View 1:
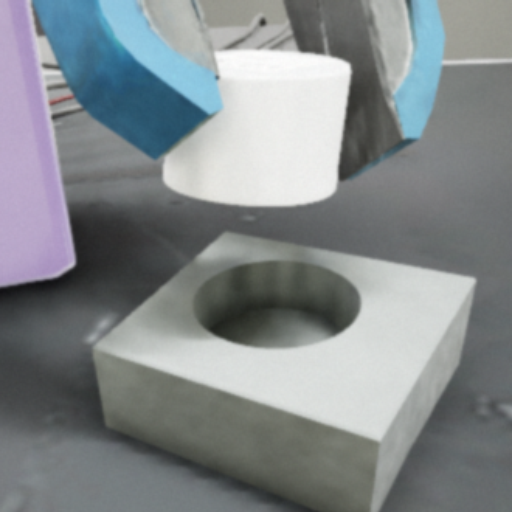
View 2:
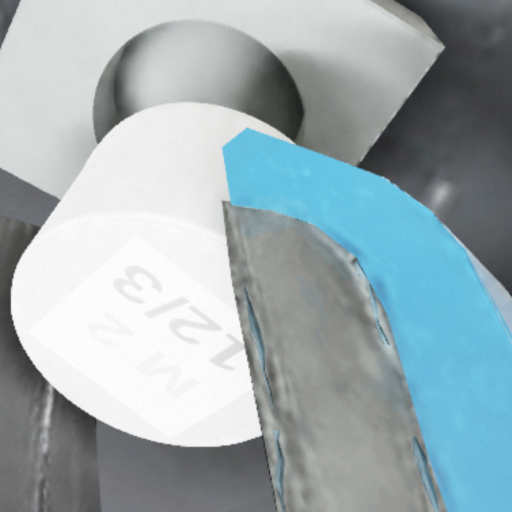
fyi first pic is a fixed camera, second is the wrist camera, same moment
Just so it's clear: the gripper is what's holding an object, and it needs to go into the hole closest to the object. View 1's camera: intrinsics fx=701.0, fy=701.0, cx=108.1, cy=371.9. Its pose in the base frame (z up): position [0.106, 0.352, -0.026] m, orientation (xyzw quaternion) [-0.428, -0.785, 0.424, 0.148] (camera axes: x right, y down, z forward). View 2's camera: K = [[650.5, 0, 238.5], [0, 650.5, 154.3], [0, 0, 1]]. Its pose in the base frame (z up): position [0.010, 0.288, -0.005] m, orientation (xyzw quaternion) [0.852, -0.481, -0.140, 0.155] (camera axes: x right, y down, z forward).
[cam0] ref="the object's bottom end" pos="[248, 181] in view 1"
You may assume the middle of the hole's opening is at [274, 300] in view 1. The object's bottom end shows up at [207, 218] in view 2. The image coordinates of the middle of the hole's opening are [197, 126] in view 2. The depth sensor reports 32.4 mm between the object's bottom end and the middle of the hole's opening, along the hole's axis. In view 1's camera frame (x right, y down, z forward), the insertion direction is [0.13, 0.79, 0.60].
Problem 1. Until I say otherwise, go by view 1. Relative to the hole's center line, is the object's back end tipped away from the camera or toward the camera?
away

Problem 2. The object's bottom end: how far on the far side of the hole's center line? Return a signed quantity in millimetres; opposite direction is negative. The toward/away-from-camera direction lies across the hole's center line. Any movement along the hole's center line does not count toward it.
2.6

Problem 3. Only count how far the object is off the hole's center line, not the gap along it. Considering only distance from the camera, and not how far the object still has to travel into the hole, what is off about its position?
It is too far from the camera

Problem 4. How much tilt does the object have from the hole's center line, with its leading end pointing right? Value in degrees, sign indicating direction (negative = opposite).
-5.7

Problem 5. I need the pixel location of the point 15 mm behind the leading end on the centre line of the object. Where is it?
[254, 117]

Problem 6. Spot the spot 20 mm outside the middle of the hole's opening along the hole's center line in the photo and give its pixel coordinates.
[275, 232]

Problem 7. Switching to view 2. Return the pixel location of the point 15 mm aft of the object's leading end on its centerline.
[182, 281]

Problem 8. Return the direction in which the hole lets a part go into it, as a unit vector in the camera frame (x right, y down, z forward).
[0.09, -0.40, 0.91]

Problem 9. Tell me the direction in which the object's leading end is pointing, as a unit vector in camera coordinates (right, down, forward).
[0.19, -0.50, 0.85]

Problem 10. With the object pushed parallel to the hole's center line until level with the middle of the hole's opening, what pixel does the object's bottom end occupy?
[228, 141]

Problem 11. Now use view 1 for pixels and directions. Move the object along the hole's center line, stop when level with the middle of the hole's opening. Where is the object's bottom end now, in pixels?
[249, 296]

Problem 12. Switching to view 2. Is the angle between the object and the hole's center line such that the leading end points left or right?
right

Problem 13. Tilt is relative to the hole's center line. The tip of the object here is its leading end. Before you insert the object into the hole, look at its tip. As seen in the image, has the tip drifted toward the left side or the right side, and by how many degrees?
The right side, 3.7 degrees
